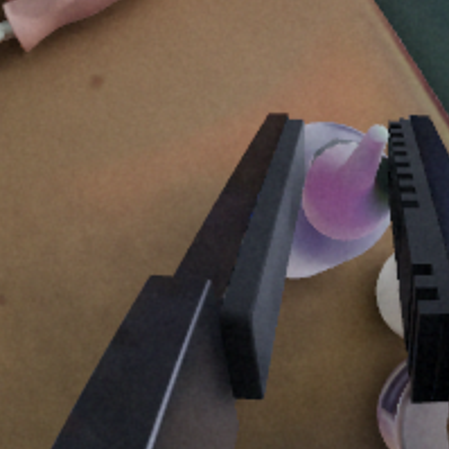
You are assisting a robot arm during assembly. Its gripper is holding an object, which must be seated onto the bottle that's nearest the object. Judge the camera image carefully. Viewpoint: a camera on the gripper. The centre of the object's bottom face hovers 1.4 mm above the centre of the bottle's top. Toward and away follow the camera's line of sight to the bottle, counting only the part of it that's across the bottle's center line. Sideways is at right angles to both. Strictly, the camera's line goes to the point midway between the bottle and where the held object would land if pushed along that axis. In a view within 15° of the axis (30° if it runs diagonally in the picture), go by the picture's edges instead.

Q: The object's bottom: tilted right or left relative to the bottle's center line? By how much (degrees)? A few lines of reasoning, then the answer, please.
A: Bottom at (344, 199)
30 mm back along its center line: (369, 145)
If it were straight, that would be at (373, 147)
The difference has a component of 5.2 px left
At about 7.12 px/mm, that's 5.2 / 7.12 = 0.7 mm
Its back end leans asin(0.7 / 30) = 1° that way, so its bottom points right
Final answer: Right, 1°

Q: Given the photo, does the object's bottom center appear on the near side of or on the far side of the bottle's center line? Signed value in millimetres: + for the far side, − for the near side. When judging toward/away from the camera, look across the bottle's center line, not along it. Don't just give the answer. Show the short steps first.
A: Bottom at (344, 199), bottle at (342, 167)
Gap along the axis ≈ 1.4 mm
Pushed straight on, it lands at (343, 200)
Its miss has a component of 29.3 px to the near side
Scale that way ≈ 4.85 px/mm
Offset = 29.3 / 4.85 = 6.0 mm
Final answer: -6.0

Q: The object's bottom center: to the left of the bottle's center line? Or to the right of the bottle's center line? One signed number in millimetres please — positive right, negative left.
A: 3.0

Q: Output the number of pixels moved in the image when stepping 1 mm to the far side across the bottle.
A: 4.8
